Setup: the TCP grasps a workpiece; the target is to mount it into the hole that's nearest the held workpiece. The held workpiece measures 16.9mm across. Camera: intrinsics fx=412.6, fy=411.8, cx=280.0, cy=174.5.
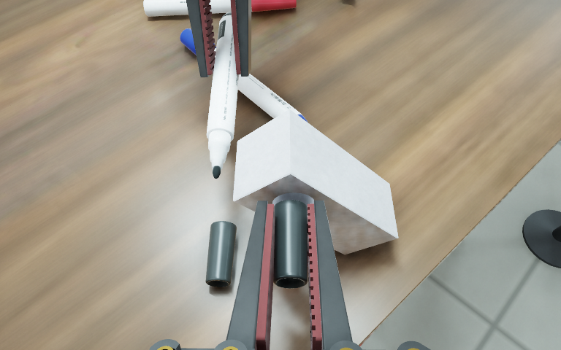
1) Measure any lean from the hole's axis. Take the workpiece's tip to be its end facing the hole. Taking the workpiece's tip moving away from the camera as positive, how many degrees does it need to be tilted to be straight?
-2°
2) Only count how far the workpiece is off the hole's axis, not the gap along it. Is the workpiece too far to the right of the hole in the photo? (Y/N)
N
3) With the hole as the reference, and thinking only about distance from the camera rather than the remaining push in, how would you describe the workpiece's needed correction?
Further from the camera
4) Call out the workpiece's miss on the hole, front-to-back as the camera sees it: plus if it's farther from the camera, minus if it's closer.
-2.4 mm
